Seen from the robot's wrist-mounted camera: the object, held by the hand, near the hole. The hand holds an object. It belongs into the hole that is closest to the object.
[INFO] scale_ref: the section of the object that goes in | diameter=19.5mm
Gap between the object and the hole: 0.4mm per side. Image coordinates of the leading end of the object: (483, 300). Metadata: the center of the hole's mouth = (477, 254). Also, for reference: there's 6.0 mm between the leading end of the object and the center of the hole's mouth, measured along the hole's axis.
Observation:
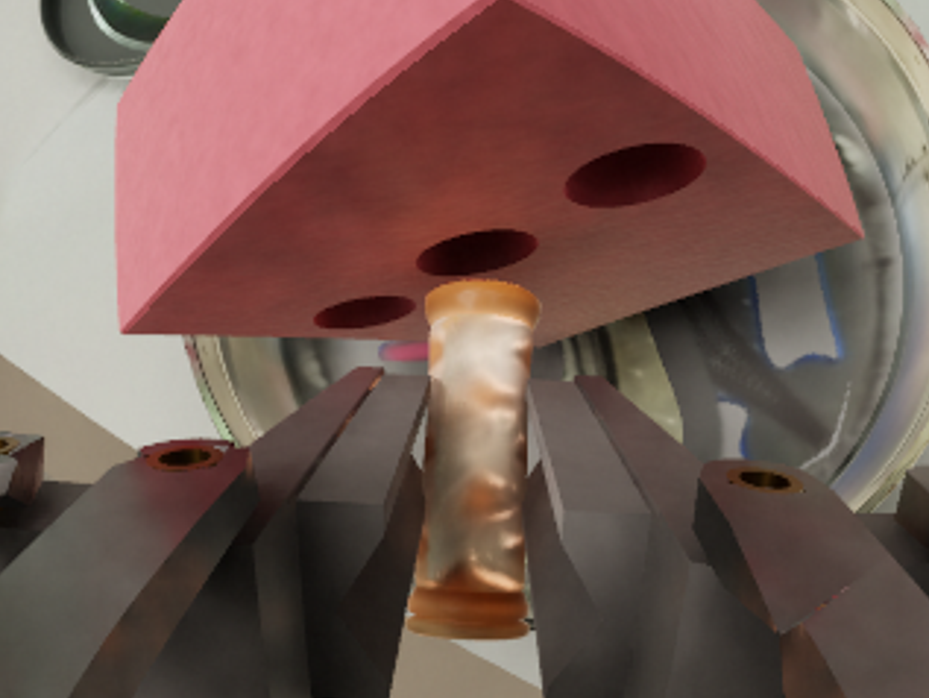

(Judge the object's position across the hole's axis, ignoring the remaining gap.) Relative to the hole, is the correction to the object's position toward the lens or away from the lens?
Toward the lens
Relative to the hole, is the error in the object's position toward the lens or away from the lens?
Away from the lens
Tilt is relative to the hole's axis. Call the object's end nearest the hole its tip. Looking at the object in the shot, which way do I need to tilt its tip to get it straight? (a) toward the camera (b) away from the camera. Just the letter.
a
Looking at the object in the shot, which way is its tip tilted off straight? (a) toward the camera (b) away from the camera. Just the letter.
b
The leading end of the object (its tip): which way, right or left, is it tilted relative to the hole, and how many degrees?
Right, 12°
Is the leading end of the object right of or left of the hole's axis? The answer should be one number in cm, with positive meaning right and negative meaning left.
-0.04
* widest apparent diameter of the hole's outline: 124 px
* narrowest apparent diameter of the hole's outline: 42 px
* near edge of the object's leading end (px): (480, 278)
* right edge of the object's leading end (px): (540, 301)
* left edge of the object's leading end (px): (426, 299)
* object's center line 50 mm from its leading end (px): (468, 600)
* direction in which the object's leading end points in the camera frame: [0.05, -0.99, 0.15]
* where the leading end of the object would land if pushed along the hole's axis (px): (477, 267)
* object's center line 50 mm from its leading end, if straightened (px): (536, 593)
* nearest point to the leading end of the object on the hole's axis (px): (483, 288)
